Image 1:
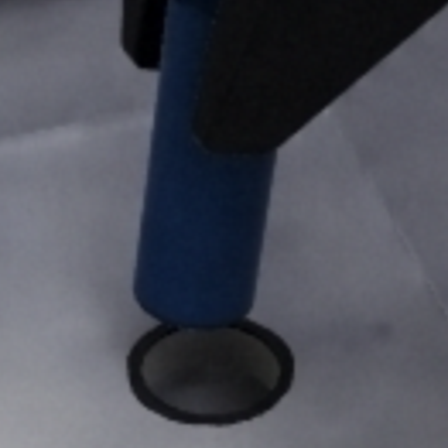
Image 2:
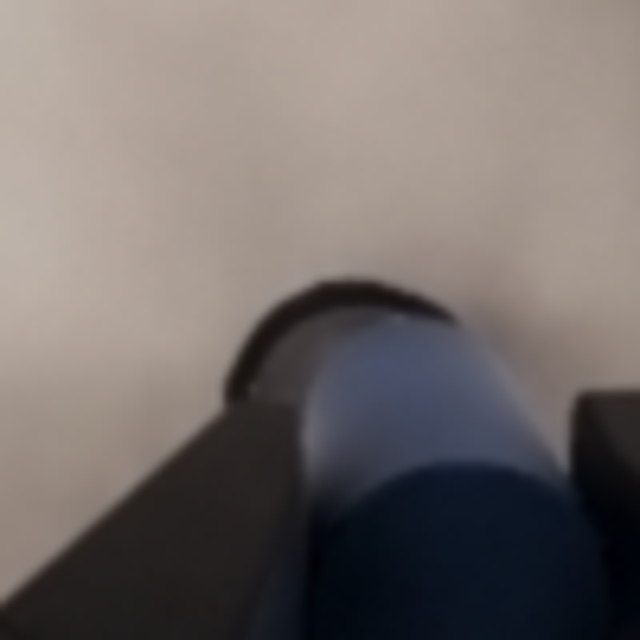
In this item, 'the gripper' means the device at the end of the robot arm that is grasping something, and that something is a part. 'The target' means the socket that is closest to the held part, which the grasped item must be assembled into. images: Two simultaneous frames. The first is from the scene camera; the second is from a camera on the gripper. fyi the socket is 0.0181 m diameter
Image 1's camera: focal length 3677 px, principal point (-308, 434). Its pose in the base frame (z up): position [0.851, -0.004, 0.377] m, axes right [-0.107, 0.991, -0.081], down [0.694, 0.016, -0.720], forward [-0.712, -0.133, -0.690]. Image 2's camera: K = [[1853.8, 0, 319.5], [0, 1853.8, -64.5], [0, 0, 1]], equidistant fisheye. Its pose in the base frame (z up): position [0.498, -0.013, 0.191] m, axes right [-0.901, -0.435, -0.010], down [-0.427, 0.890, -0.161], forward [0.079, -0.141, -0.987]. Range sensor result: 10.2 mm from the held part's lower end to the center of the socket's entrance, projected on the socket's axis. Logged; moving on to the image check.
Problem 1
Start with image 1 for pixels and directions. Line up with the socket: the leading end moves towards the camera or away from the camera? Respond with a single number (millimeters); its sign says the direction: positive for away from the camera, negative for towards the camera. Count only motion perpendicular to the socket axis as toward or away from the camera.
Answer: -3.0
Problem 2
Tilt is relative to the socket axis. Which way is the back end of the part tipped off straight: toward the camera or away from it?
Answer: The back end is tipped away from the camera.
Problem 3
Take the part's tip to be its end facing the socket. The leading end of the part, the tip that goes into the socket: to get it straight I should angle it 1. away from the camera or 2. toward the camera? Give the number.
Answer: 1
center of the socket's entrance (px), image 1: (210, 367)
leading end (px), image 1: (193, 294)
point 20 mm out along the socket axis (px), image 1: (213, 254)
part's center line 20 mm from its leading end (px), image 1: (210, 172)
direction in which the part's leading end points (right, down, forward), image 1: [-0.02, 0.75, 0.66]
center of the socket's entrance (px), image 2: (359, 417)
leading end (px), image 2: (412, 419)
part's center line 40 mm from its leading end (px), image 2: (449, 569)
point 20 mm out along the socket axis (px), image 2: (363, 445)
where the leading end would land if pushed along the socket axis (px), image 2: (407, 407)
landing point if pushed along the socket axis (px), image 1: (192, 351)
